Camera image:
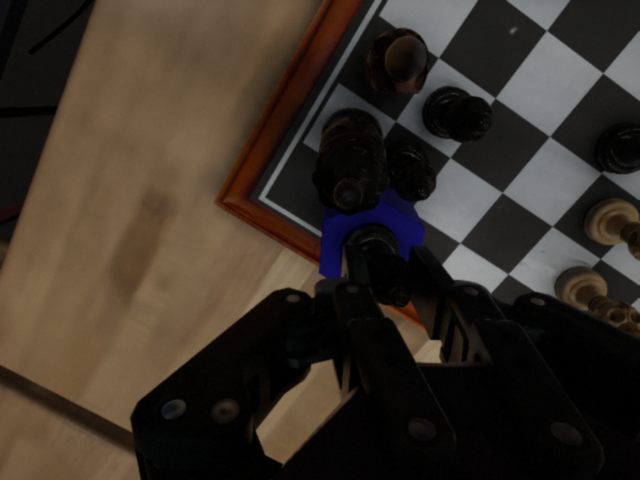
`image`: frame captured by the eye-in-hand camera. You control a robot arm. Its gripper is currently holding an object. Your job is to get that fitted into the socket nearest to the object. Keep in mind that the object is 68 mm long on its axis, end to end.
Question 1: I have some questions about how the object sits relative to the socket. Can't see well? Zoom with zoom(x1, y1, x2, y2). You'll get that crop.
zoom(220, 180, 450, 410)
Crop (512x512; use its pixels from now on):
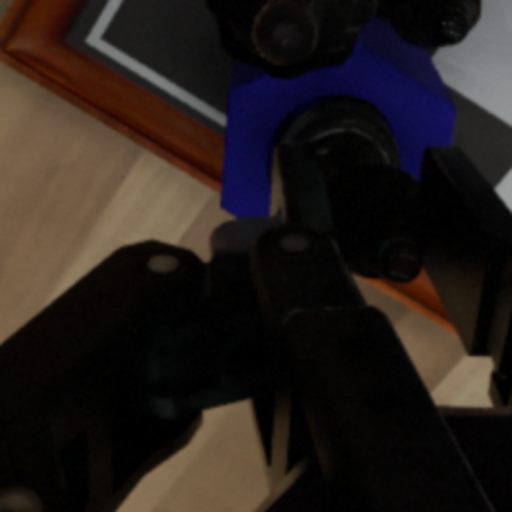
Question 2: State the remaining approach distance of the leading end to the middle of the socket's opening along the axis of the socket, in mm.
4.6 mm
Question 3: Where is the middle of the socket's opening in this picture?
(334, 161)
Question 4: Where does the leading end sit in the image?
(338, 164)
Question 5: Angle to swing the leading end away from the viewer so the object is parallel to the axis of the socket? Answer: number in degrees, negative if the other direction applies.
-9
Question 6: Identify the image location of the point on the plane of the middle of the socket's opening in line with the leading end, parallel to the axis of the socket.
(337, 157)
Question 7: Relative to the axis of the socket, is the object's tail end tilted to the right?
Yes
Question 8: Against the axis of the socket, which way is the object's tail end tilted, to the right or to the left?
Right
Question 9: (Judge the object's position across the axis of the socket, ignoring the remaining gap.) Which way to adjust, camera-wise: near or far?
Far.
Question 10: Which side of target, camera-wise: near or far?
Near.
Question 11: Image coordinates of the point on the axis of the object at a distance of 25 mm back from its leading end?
(356, 192)
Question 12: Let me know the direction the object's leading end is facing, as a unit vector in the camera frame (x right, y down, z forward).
[-0.02, -0.19, 0.98]
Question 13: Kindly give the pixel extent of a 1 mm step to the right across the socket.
4.3
